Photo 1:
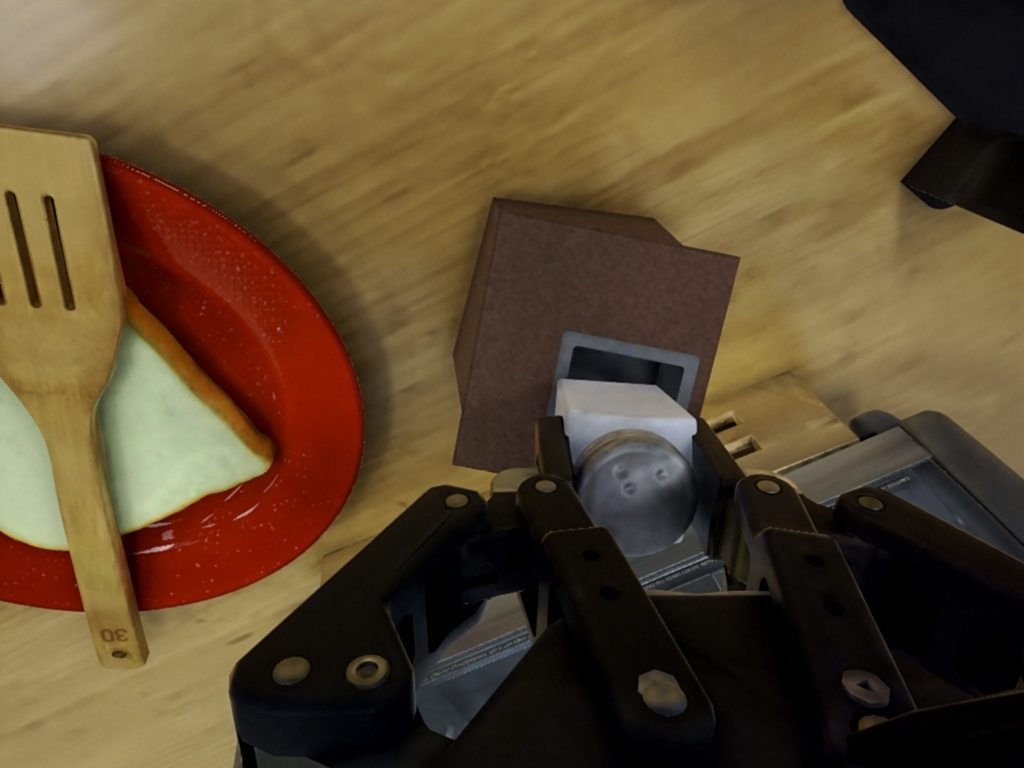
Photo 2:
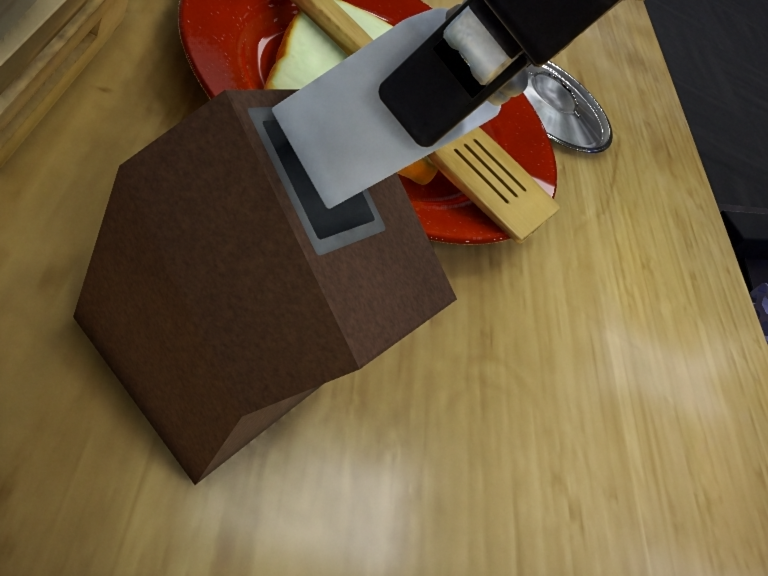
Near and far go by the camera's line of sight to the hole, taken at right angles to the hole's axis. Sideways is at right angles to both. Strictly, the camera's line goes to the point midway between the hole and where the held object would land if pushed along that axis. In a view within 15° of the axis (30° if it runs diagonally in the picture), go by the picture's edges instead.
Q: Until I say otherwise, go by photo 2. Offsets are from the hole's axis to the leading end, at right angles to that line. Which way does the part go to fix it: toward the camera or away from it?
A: Toward the camera, 4.7 mm.
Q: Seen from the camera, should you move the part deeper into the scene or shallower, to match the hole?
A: Shallower
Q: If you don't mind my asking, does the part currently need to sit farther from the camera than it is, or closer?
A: closer
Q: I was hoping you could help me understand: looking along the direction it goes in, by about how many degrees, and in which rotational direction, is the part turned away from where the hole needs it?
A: 7° counterclockwise
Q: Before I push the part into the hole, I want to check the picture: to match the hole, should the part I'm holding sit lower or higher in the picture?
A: lower
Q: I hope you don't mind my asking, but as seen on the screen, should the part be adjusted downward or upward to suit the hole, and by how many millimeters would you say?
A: Downward, 6.5 mm
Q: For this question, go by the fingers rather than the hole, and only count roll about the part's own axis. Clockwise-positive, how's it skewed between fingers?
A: +2°
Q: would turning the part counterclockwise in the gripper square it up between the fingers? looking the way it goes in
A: yes
